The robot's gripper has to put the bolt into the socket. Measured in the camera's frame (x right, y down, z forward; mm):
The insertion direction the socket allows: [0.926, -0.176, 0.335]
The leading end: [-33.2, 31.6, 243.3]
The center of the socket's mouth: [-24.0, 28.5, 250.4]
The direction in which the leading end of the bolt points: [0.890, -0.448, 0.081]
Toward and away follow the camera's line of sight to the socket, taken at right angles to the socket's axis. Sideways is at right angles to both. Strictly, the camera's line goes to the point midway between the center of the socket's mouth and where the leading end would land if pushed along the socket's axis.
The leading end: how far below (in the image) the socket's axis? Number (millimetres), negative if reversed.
1.7
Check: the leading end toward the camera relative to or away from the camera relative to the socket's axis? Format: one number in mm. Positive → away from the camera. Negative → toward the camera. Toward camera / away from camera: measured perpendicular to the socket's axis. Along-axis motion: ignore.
-3.2
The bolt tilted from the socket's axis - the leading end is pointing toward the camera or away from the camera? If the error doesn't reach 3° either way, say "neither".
Toward
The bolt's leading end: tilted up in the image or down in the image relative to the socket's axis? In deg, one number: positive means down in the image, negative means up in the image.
-14
